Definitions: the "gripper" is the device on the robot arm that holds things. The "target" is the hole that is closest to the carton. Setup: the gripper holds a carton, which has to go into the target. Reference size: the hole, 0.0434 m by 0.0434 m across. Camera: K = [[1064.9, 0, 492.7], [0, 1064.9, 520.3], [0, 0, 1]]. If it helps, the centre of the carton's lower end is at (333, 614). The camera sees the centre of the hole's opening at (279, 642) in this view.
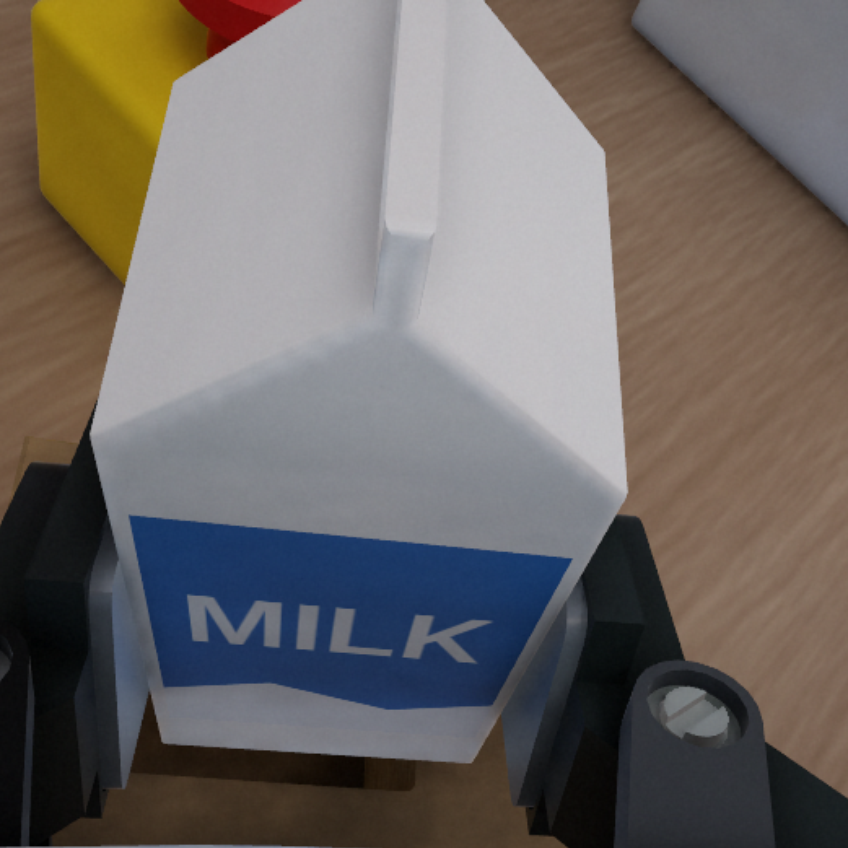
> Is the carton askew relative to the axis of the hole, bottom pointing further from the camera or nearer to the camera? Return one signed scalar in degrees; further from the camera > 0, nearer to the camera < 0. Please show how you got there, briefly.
If it were straight, the carton would be seen about 27° from end-on
It's seen about 25° from end-on
Its top leans 27 - 25 = 2° nearer to the camera, so its bottom points further from the camera
So: +2
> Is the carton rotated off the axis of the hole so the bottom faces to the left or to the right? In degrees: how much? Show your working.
Bottom at (333, 614)
50 mm back along its center line: (362, 416)
If it were straight, that would be at (419, 419)
The difference has a component of 53.8 px to the left
At about 9.5 px/mm, that's 53.8 / 9.5 = 5.7 mm
Its top leans asin(5.7 / 50) = 7° that way, so its bottom points to the right
So: 7° right
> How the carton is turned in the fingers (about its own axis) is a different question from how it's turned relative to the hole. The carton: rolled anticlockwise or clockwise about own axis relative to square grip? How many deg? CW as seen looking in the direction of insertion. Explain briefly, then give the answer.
Across its bottom, its midline runs from (184, 602) to (475, 626)
Square in the fingers, that would run from (184, 603) to (475, 625)
So it's rolled about 1° clockwise
So: 1° clockwise
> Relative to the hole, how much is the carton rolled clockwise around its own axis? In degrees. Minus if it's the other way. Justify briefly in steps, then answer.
Across its bottom, its midline runs from (184, 602) to (475, 626)
Matched to the hole, that would run from (183, 605) to (475, 623)
So it's rolled about 2° clockwise
So: +2
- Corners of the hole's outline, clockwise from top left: (152, 501), (418, 538), (415, 792), (108, 771)
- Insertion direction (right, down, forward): [-0.31, 0.49, 0.82]
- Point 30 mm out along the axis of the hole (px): (312, 551)
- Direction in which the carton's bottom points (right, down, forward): [-0.19, 0.49, 0.85]
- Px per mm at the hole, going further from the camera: 6.0
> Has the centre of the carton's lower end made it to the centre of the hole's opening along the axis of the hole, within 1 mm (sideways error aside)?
No
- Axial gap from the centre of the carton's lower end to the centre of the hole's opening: 12.5 mm
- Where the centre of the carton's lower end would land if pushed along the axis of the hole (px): (318, 648)
